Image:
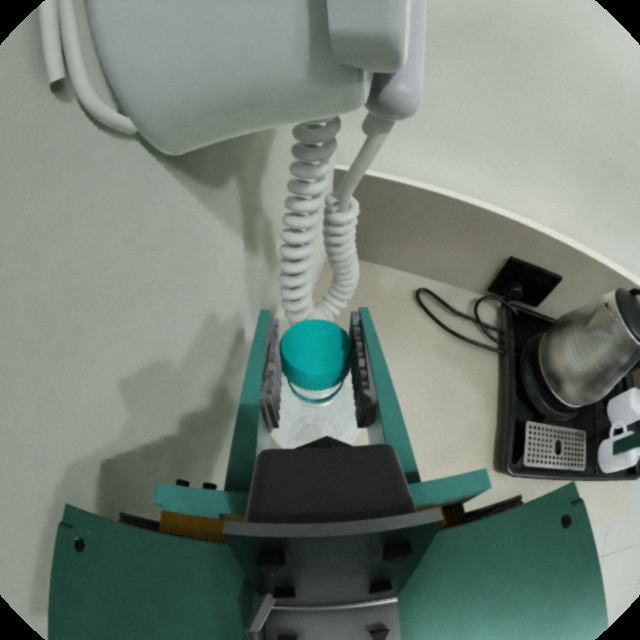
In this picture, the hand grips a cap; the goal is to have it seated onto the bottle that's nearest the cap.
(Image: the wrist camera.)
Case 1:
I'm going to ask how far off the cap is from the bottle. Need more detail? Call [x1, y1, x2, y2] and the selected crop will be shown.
[260, 310, 370, 420]
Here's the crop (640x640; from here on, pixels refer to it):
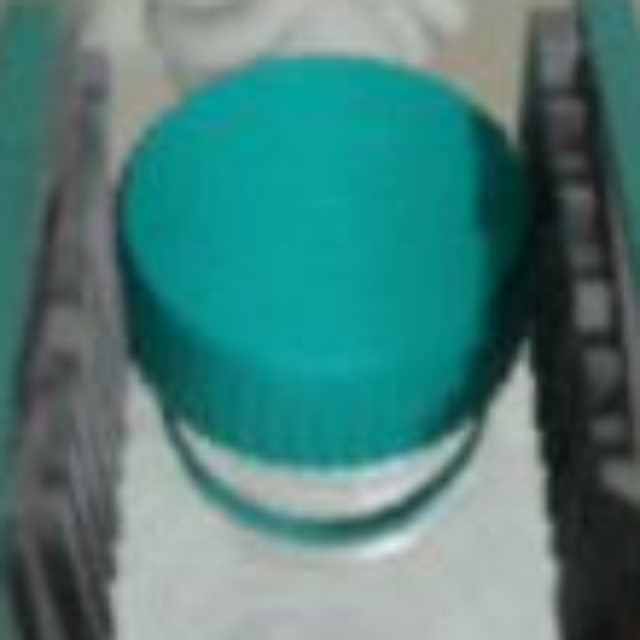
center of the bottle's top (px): (326, 325)
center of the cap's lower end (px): (325, 296)
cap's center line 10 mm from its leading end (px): (325, 213)
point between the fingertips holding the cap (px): (317, 116)
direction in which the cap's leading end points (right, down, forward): [-0.01, 0.72, 0.70]
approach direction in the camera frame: [-0.02, 0.52, 0.85]
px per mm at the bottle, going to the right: 12.0
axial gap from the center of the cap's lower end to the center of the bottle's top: 10.2 mm
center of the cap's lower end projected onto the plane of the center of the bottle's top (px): (324, 345)
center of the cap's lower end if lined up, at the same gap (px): (328, 275)
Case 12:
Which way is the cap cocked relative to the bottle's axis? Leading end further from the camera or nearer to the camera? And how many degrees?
nearer, 14.0°
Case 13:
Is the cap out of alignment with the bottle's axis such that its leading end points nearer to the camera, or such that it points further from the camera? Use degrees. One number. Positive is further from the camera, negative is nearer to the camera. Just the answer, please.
-14.0
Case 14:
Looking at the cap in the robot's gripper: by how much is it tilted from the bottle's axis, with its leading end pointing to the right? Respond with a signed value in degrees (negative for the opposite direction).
1.3
